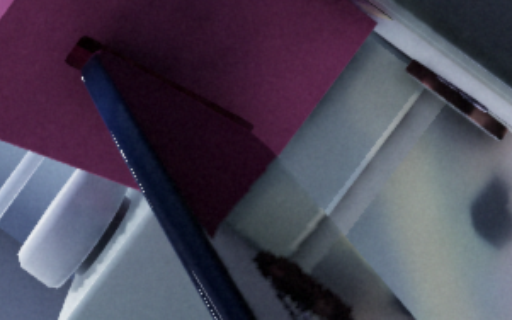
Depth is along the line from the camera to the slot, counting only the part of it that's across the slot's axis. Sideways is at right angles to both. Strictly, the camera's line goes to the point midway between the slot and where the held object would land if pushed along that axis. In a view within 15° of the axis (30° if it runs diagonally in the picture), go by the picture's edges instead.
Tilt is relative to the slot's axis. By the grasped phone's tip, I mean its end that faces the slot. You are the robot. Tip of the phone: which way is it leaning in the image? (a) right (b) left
a
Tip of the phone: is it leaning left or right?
Right.
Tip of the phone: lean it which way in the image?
Left
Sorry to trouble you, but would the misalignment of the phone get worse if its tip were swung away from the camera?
Yes
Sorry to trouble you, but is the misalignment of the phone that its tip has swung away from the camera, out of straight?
Yes
